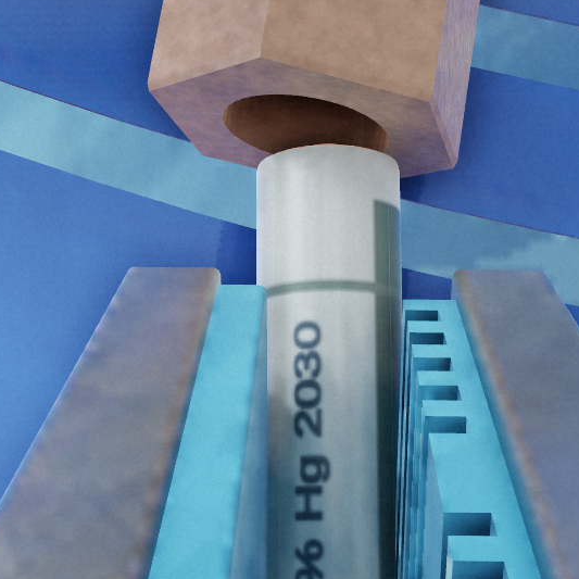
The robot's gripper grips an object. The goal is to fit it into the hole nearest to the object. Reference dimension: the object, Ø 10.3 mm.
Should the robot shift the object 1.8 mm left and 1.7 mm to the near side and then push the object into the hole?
Not yet. Tilt the object's back end 9° left and 3° to the near side, pivoting on its leading end. Then make that move, and slide it straight in.
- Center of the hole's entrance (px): (305, 131)
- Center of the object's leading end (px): (327, 150)
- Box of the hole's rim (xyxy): [223, 94, 388, 163]
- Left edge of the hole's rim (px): (222, 117)
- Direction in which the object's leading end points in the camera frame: [-0.01, -0.99, 0.15]
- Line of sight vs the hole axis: 68°

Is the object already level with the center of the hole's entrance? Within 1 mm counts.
Yes
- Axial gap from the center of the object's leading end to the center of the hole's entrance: 0.5 mm
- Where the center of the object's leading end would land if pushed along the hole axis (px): (328, 144)
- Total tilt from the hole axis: 10°
